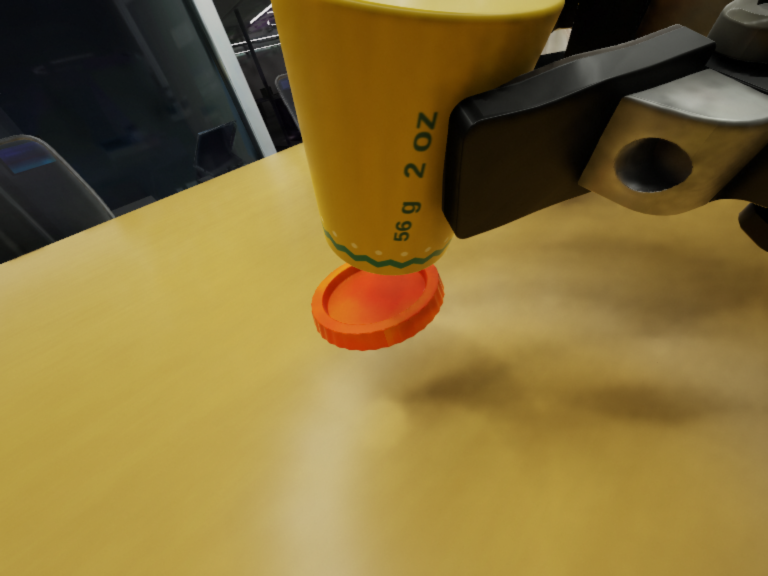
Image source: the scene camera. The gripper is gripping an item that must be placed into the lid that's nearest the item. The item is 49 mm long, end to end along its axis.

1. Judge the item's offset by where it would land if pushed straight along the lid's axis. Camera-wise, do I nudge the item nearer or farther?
farther

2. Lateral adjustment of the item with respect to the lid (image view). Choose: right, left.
Left

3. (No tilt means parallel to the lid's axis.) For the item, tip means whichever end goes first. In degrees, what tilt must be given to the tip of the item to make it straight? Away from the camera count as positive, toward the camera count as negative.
-20°

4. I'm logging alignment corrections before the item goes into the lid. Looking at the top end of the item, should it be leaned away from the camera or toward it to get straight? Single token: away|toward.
away

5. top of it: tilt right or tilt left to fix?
left

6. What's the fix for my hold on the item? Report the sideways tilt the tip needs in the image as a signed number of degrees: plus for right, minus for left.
14°
